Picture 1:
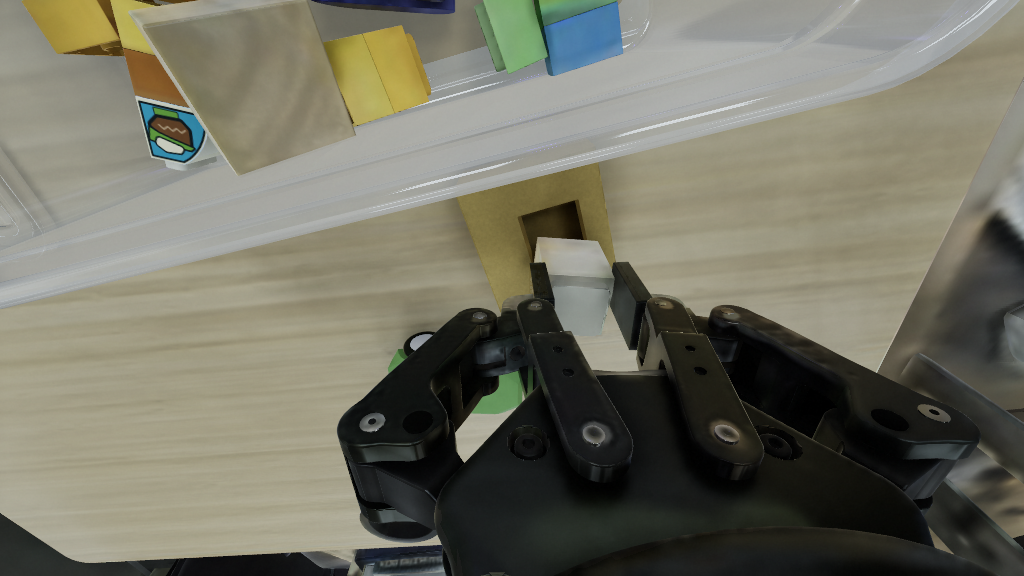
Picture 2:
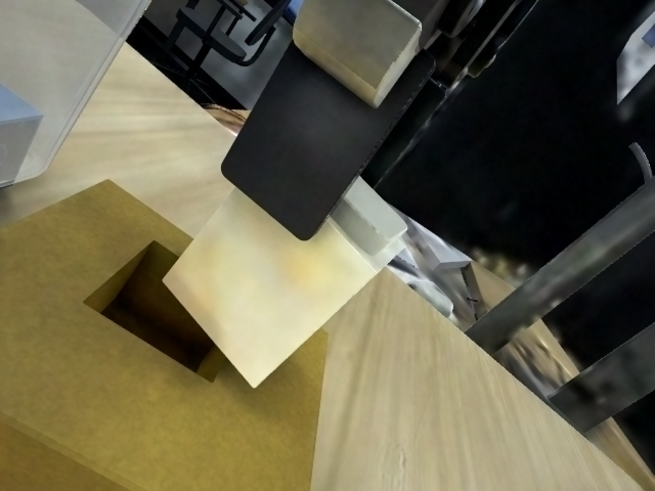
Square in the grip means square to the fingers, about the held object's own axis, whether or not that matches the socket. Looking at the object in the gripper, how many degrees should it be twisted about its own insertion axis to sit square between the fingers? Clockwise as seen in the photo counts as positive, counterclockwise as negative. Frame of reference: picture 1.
-6.2°
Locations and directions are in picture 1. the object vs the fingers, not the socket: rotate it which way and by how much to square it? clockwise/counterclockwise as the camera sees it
counterclockwise, 6.2°
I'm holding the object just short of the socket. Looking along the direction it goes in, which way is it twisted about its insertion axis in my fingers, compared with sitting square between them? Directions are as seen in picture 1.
Clockwise
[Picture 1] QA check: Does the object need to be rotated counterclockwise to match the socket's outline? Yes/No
Yes
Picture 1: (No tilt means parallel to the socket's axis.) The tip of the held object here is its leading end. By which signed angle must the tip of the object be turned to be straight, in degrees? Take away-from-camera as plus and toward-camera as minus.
+2.0°
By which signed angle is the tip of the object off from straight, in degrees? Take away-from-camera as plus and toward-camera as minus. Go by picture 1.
-2.0°
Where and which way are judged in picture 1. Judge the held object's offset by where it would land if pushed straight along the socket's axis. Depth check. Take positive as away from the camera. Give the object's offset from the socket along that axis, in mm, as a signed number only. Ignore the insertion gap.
+14.0
